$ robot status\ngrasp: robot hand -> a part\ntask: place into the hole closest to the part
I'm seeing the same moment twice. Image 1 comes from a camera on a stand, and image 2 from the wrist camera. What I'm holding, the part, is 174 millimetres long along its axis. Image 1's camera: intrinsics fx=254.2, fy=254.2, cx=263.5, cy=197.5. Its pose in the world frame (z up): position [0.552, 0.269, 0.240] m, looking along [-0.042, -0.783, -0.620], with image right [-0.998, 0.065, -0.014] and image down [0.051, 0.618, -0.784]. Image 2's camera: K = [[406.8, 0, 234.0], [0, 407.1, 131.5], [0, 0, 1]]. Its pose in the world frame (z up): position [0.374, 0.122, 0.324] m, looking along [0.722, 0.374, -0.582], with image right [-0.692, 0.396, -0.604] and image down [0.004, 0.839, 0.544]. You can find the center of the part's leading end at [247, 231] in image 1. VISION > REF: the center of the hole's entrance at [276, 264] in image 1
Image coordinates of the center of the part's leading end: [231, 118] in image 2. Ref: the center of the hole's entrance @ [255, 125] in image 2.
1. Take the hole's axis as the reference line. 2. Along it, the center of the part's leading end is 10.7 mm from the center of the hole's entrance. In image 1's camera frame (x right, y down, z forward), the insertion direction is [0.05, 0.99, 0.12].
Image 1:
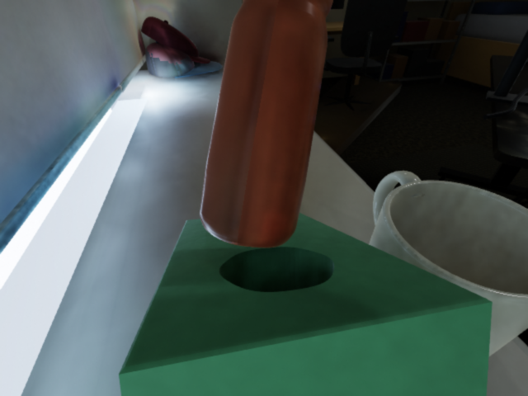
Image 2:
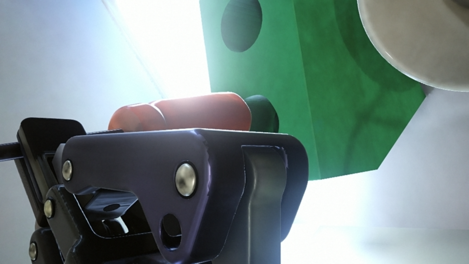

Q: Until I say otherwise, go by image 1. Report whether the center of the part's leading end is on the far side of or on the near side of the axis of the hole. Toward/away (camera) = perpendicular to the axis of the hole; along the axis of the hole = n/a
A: far side
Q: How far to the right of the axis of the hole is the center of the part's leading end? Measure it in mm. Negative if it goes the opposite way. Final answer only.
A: -10
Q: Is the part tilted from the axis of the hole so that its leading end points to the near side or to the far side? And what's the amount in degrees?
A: far side, 5°
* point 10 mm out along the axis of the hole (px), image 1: [275, 235]
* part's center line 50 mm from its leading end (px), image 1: [272, 79]
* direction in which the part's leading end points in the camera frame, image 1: [-0.17, 0.97, 0.19]
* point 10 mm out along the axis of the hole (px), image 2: [243, 126]
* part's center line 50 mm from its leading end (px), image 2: [176, 126]
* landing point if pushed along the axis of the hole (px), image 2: [243, 118]
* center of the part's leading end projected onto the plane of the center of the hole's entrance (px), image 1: [248, 261]
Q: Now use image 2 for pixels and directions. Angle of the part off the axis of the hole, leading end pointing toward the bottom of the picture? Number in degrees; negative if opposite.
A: -5
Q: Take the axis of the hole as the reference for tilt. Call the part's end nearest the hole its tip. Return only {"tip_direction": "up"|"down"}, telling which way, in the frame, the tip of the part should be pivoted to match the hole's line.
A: {"tip_direction": "down"}
